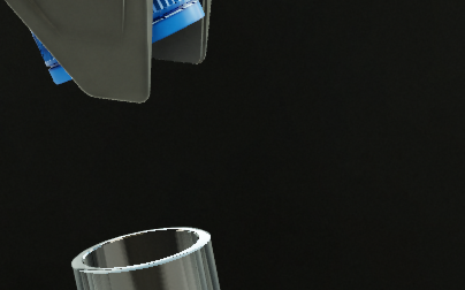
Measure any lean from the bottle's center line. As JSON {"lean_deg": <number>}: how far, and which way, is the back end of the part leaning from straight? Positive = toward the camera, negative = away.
{"lean_deg": -6}
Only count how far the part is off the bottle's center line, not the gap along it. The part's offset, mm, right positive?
5.5 mm
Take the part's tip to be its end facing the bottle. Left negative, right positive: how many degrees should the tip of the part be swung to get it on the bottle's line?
-14°
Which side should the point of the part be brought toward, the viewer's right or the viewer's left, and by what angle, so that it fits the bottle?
The viewer's left, 14°
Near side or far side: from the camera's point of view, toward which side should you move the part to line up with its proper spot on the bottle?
Near side
